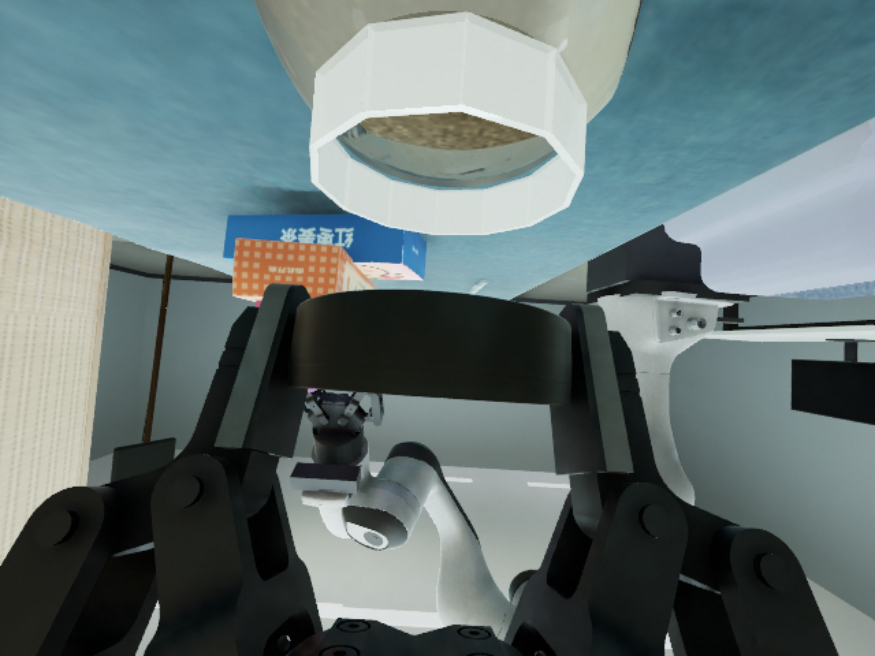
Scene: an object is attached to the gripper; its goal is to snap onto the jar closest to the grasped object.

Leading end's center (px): [434, 327]
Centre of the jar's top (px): [443, 194]
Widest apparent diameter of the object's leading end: 275 px
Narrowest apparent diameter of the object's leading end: 56 px
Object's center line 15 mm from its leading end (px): [429, 387]
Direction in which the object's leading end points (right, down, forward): [0.07, -0.98, 0.19]
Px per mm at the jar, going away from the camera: 1.9
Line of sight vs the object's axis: 79 degrees
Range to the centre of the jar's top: 8.3 cm
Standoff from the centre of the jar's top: 29.9 mm
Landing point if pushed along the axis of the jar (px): [441, 212]
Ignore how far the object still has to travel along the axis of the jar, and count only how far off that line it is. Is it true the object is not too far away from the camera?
No
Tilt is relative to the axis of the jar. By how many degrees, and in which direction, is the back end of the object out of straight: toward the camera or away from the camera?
8°, toward the camera
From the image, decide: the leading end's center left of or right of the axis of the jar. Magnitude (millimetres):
Left, 0.2 mm
